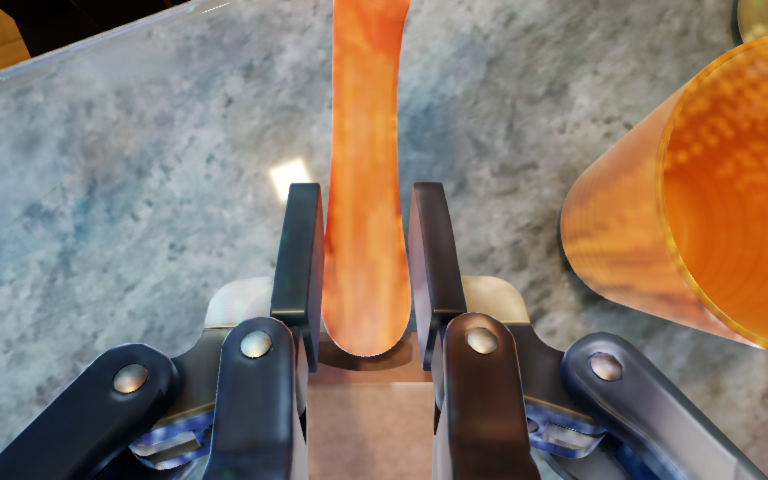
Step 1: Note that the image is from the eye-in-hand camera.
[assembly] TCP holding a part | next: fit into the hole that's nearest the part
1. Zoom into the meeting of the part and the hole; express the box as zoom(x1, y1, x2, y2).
zoom(160, 40, 600, 480)
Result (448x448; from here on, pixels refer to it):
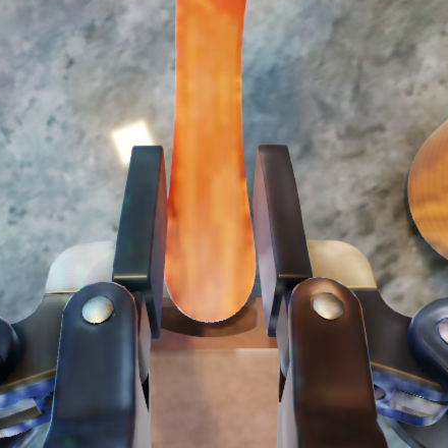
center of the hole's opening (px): (207, 321)
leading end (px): (208, 313)
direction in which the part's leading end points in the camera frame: [-0.04, 0.81, 0.59]
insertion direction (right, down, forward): [-0.04, 0.89, 0.45]
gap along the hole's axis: 4 mm
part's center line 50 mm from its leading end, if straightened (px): (212, 147)
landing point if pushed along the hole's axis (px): (208, 325)

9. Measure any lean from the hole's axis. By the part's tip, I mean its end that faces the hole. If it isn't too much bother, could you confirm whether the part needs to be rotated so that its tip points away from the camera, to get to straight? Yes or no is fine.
No

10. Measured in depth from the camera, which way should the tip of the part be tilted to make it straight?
Toward the camera

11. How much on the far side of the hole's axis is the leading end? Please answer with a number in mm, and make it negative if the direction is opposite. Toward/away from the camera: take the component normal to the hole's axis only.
-2

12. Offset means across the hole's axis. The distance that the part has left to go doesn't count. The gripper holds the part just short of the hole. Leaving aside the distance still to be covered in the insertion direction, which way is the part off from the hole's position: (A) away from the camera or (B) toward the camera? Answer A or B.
B
